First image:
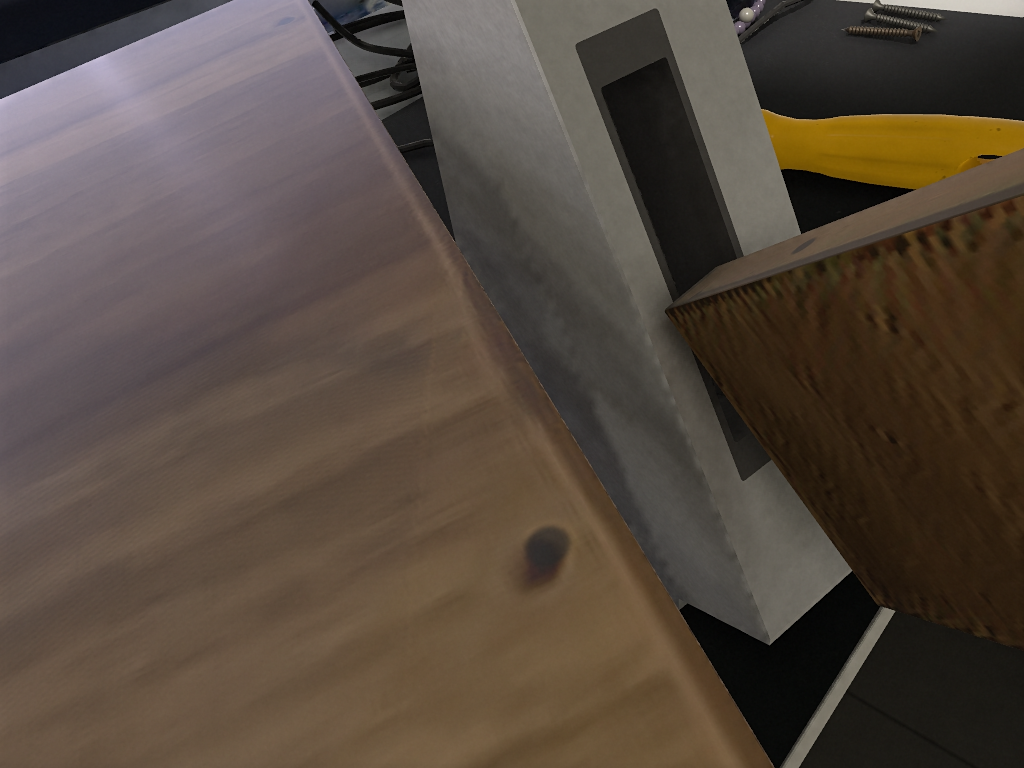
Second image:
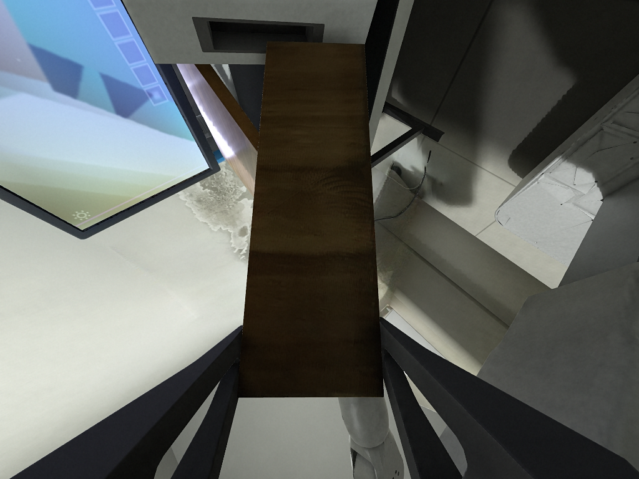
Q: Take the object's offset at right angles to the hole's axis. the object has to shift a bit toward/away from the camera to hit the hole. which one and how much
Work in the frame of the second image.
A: toward, 14.6 mm
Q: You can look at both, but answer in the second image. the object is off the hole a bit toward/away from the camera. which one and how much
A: away, 14.6 mm
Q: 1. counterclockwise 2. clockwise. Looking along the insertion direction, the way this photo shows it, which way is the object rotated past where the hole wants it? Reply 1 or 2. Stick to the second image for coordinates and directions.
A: 1
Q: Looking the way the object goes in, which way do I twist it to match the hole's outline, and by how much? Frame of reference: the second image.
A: Clockwise, 8°
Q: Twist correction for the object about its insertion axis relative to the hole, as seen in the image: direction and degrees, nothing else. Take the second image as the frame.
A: clockwise 8°
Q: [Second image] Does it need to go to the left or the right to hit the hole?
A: left
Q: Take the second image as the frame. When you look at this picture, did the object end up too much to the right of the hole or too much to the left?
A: right
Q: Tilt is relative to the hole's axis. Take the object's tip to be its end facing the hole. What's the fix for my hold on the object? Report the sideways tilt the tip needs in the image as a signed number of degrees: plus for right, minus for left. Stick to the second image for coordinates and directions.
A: -15°
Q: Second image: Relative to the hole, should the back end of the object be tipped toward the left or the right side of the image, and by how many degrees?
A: Toward the right side, 15 degrees
